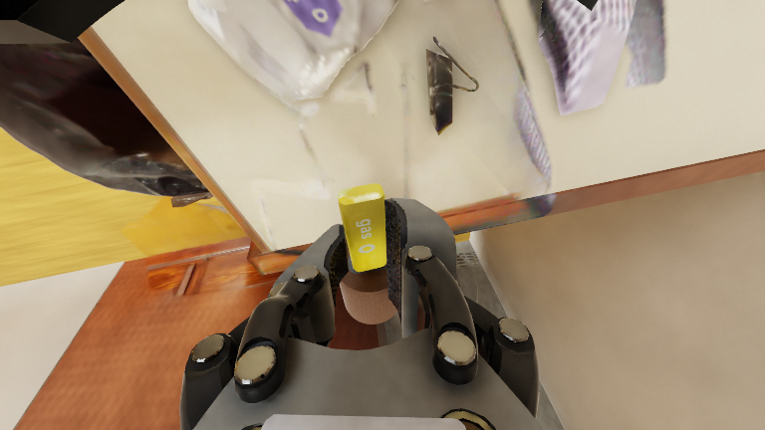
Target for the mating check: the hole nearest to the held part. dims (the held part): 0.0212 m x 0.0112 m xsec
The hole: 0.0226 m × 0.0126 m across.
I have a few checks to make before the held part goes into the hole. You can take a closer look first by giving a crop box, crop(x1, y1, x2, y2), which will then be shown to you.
crop(300, 160, 440, 300)
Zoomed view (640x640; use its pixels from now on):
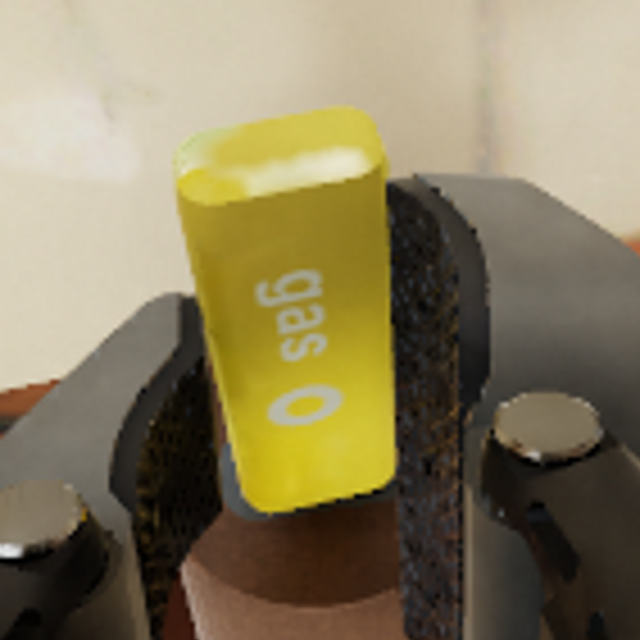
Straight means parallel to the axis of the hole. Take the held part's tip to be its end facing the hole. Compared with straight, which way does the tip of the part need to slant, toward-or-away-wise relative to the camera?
Toward the camera
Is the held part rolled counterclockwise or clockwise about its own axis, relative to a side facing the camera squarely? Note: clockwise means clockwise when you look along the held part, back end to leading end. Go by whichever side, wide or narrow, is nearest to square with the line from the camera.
counterclockwise
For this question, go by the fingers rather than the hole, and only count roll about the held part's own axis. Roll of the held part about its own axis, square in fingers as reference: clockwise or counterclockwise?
counterclockwise
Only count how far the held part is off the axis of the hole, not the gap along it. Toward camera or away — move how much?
2.6 mm away from the camera.
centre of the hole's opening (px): (319, 462)
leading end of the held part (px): (318, 472)
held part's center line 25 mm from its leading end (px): (305, 365)
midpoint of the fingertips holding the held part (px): (303, 319)
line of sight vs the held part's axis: 30°
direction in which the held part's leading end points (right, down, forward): [0.03, 0.65, 0.76]
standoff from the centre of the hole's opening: 1.7 mm
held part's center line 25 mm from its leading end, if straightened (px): (308, 354)
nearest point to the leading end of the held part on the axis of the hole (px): (318, 455)
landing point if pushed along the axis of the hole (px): (319, 479)
